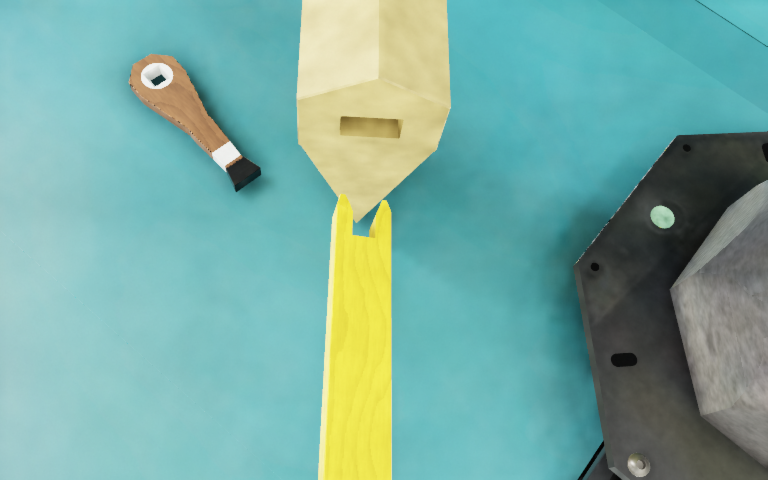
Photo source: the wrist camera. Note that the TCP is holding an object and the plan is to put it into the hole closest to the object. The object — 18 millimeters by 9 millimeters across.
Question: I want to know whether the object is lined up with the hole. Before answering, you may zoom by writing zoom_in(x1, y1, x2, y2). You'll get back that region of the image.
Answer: zoom_in(190, 50, 580, 440)
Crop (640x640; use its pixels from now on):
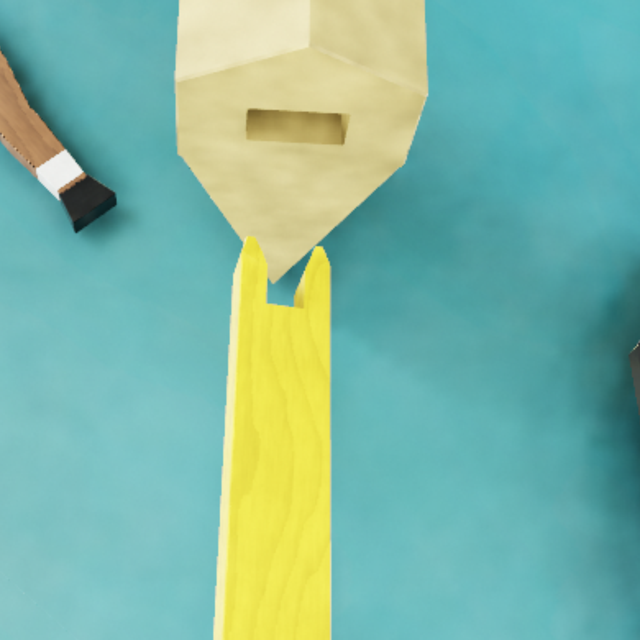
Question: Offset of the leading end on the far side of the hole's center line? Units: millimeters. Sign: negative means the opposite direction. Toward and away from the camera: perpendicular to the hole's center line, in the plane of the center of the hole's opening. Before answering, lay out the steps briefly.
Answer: Leading end at [281, 250], hole at [296, 127]
Gap along the axis ≈ 30.3 mm
Pushed straight in, it lands at [284, 121]
Its miss has a component of 5.7 px towards the camera
Scale that way ≈ 2.49 px/mm
Offset = 5.7 / 2.49 = 2.3 mm
=> -2.3
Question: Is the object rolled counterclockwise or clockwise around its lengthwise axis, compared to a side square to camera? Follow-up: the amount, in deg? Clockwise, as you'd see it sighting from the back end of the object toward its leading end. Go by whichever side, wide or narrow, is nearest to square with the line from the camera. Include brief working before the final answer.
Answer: Across its leading end, its midline runs from [242, 244] to [320, 256]
Square to the camera, that would run from [241, 249] to [322, 251]
So it's rolled about 12° clockwise
=> Clockwise, 12°
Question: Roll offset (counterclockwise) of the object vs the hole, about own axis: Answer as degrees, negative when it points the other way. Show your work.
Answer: Across its leading end, its midline runs from [242, 244] to [320, 256]
Matched to the hole, that would run from [241, 247] to [321, 252]
So it's rolled about 8° clockwise
=> -8
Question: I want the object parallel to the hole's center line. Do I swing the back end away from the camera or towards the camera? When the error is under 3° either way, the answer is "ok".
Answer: Away
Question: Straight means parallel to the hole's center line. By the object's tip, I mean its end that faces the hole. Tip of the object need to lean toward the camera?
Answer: Yes
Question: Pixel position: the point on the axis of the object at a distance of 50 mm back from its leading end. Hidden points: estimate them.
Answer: [275, 475]
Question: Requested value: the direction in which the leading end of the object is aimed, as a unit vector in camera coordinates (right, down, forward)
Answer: [0.00, -0.84, 0.55]
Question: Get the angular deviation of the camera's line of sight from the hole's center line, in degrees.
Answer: 58°
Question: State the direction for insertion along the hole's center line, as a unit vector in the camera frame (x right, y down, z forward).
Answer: [0.00, -0.92, 0.38]
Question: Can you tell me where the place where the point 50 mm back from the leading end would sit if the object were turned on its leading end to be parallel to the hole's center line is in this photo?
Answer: [277, 492]
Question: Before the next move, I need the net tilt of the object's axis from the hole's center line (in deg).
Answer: 11°
